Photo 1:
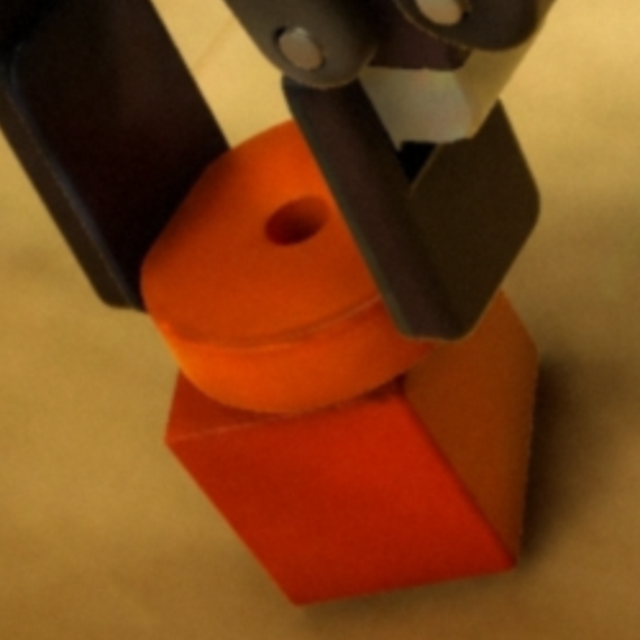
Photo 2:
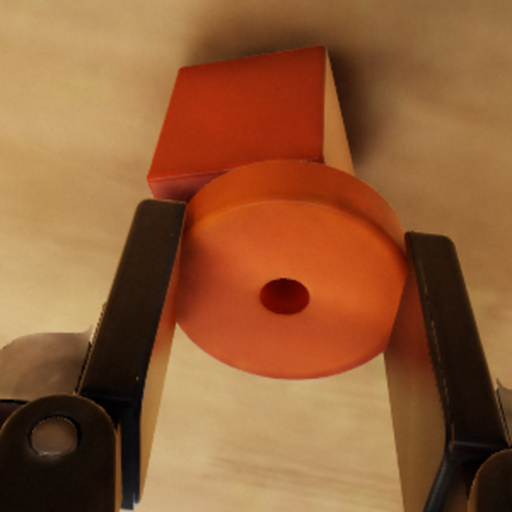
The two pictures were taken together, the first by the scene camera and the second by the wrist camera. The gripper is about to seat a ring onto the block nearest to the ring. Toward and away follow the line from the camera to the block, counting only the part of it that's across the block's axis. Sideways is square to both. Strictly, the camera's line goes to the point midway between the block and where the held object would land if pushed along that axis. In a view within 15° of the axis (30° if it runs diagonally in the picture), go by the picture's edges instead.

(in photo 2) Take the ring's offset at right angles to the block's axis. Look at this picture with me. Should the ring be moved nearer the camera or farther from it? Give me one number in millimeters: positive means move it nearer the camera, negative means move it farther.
-1 mm

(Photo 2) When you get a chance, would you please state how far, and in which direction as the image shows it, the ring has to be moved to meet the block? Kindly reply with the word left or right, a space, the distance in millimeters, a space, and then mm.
left 5 mm

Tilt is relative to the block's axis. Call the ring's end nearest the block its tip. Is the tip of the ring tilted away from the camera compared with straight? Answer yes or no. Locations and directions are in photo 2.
yes
